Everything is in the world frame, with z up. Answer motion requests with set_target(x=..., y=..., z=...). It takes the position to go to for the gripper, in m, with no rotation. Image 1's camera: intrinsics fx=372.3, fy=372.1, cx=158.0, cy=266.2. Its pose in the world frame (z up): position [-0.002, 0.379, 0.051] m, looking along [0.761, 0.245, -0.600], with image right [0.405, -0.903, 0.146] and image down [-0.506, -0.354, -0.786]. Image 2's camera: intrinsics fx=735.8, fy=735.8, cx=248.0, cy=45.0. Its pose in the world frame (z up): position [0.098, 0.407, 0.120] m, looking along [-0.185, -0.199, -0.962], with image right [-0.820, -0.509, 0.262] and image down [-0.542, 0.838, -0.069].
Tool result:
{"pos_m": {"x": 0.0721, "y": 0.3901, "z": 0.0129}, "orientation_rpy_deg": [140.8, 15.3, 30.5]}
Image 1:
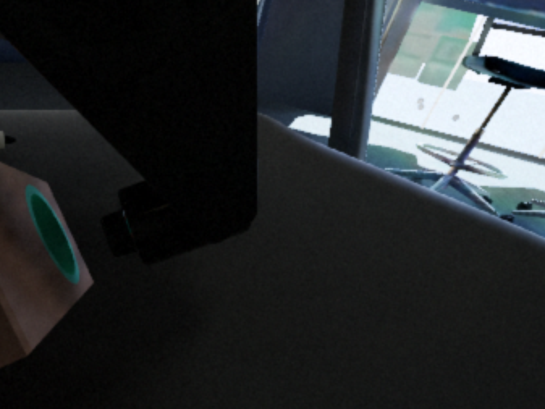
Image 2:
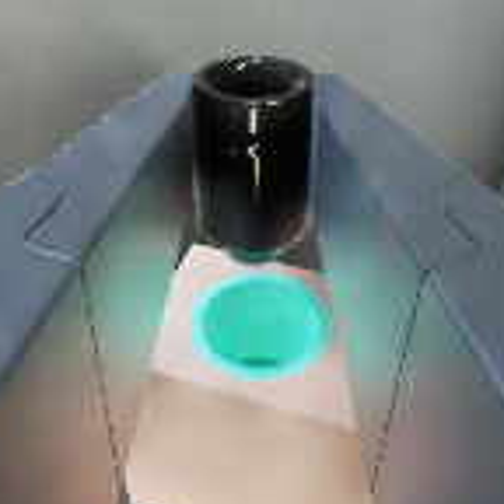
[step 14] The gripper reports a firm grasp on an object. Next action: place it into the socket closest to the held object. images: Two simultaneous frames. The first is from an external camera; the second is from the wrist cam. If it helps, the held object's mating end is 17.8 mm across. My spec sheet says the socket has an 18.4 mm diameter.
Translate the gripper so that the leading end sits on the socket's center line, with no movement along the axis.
set_target(x=0.0710, y=0.3926, z=0.0180)
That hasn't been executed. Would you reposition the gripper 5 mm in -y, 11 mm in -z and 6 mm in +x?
set_target(x=0.0781, y=0.3851, z=0.0019)
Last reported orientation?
[140.8, 15.3, 30.5]
